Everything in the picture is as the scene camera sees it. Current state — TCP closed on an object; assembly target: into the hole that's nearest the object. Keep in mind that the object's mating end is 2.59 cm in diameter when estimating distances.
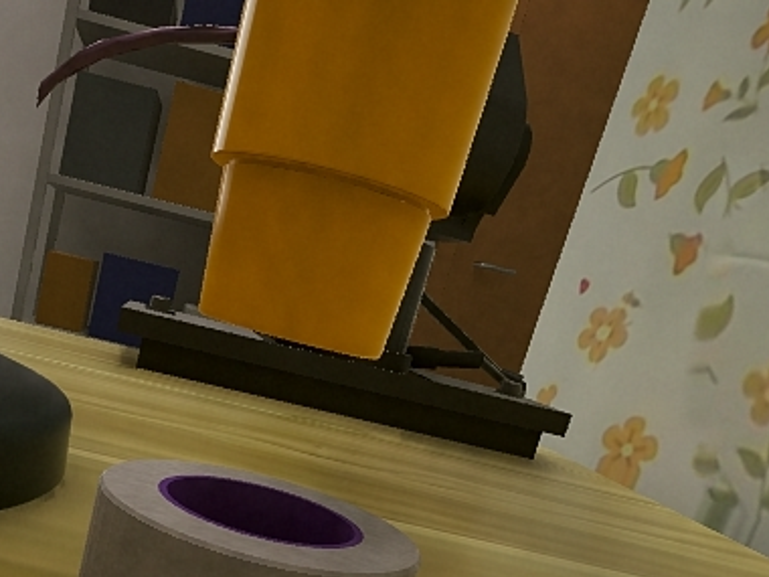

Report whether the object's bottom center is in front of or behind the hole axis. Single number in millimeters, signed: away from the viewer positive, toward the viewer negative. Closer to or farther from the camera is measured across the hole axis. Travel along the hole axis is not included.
-1.6

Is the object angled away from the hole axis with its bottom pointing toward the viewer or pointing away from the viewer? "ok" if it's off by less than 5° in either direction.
ok

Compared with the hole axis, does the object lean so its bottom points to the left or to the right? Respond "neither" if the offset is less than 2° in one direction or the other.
neither

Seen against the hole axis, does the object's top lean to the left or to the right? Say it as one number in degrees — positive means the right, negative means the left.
0.8

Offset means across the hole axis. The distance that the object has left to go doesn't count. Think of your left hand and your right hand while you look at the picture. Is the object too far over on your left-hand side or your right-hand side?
It's too far over on the left-hand side.
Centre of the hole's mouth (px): [260, 508]
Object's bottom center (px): [288, 336]
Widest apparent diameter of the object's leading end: 189 px
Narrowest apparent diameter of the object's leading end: 7 px
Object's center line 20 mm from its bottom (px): [330, 178]
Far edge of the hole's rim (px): [265, 487]
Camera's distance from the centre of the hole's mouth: 11.8 cm
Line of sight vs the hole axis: 75.9°
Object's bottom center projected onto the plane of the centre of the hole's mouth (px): [244, 507]
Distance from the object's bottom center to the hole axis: 2.8 mm
